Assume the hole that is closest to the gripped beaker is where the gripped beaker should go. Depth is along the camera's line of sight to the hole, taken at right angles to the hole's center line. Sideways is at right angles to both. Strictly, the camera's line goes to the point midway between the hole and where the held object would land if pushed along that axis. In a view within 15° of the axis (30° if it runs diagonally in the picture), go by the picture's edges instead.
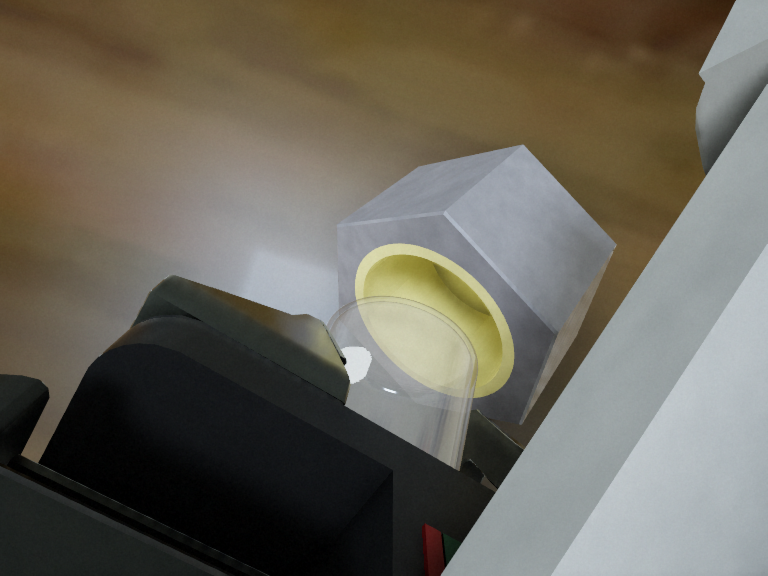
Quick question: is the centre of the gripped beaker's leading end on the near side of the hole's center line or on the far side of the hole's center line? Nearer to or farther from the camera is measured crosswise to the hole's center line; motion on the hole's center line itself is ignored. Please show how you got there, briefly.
Leading end at (402, 344), hole at (427, 325)
Gap along the axis ≈ 7.5 mm
Pushed straight in, it lands at (418, 328)
Its miss has a component of 8.5 px to the far side
Scale that way ≈ 2.25 px/mm
Offset = 8.5 / 2.25 = 3.8 mm
Answer: far side
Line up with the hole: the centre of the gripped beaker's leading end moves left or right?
right
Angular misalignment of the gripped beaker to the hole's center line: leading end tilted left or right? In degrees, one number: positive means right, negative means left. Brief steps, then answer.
Leading end at (402, 344)
20 mm back along its center line: (382, 407)
If it were straight, that would be at (355, 393)
The difference has a component of 28.3 px right
At about 4.19 px/mm, that's 28.3 / 4.19 = 6.8 mm
Its tail end leans asin(6.8 / 20) = 20° that way, so its leading end points left
Answer: -20
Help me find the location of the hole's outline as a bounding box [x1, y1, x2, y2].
[363, 254, 502, 389]
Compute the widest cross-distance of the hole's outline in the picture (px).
165 px
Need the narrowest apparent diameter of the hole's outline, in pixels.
101 px
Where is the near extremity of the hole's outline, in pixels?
(467, 284)
